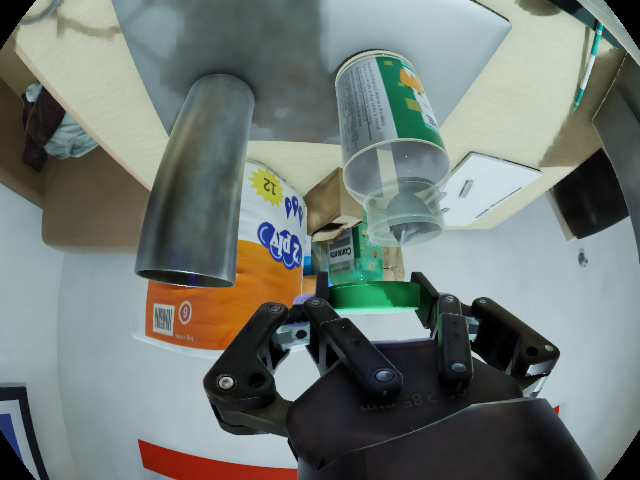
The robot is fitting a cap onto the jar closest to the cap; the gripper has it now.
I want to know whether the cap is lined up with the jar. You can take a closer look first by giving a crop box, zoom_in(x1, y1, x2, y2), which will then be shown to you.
zoom_in(250, 140, 540, 430)
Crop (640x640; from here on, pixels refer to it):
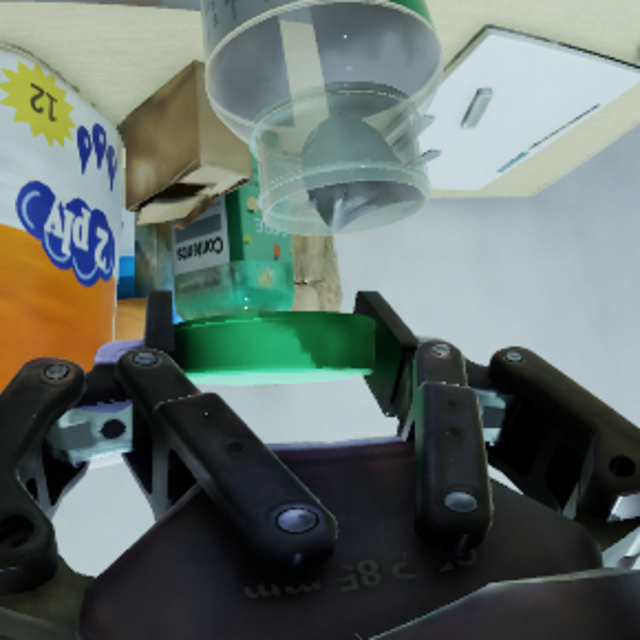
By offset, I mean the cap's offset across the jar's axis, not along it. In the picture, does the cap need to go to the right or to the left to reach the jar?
It needs to go to the right.
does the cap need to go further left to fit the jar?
no
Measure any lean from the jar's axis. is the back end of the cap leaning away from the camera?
no
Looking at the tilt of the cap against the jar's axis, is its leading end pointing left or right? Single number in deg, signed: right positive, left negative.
1
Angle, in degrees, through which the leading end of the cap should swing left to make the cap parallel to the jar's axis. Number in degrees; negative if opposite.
1
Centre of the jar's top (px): (346, 211)
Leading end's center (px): (270, 330)
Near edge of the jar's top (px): (349, 180)
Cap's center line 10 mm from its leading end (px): (271, 365)
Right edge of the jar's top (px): (428, 202)
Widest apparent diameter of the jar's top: 167 px
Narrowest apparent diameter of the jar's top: 52 px
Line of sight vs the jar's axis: 72°
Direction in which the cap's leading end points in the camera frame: [0.02, -0.94, 0.34]
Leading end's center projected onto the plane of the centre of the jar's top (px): (262, 214)
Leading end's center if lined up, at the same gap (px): (358, 324)
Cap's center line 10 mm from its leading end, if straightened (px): (272, 365)
